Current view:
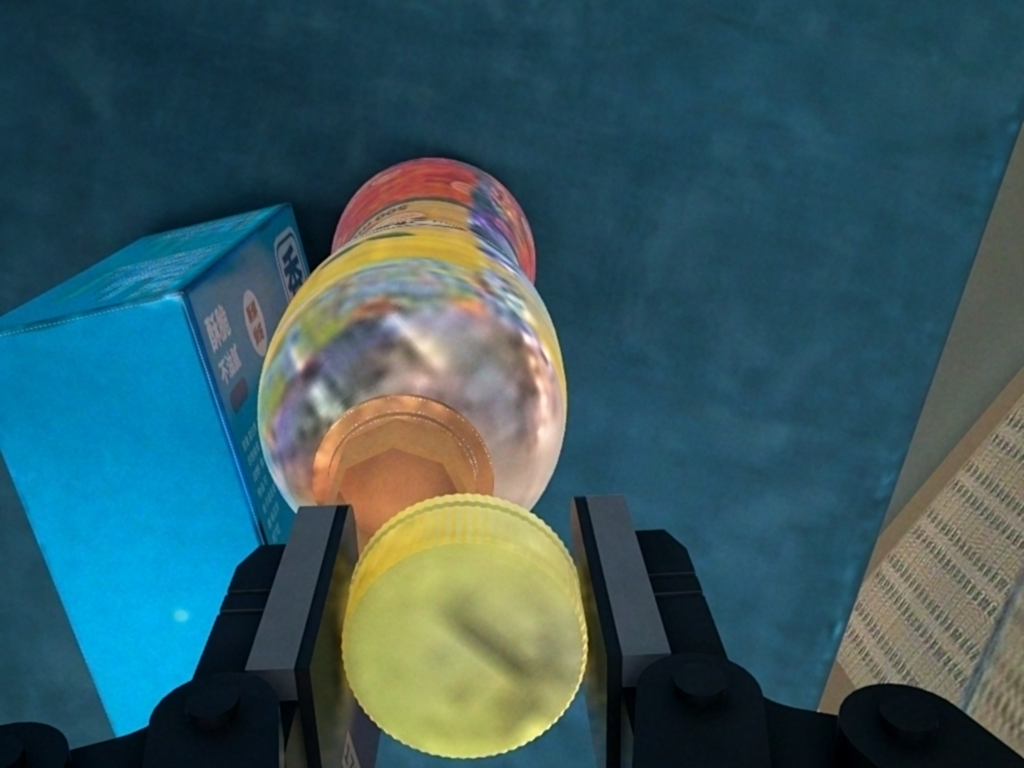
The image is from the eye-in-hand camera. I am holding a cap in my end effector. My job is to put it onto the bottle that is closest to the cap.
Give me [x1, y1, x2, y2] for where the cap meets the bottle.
[200, 228, 740, 768]
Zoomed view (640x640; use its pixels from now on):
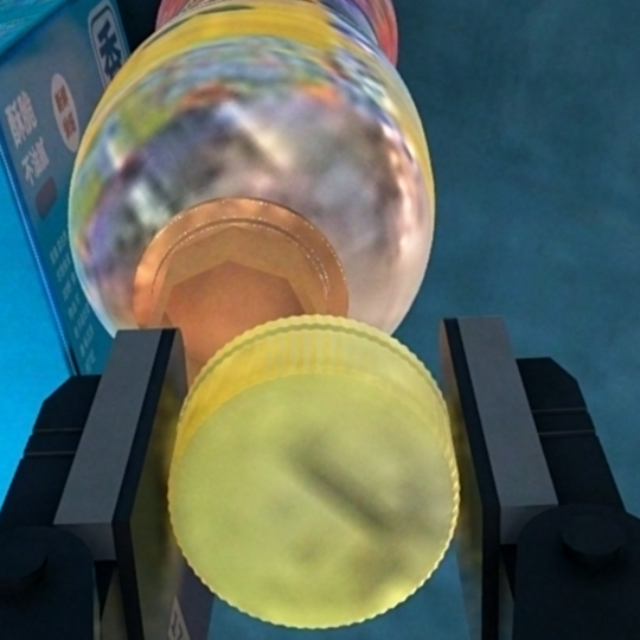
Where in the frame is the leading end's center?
(315, 442)
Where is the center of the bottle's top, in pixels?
(234, 334)
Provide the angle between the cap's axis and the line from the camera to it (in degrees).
26°
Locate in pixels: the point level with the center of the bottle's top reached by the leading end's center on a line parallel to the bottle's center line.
(320, 314)
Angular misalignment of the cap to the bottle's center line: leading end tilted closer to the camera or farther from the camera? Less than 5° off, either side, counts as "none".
none
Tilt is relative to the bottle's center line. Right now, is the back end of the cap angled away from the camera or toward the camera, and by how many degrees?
Toward the camera, 3 degrees
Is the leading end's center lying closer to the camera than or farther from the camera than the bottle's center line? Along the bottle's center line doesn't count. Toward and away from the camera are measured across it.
closer
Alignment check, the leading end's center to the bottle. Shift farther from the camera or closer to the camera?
farther
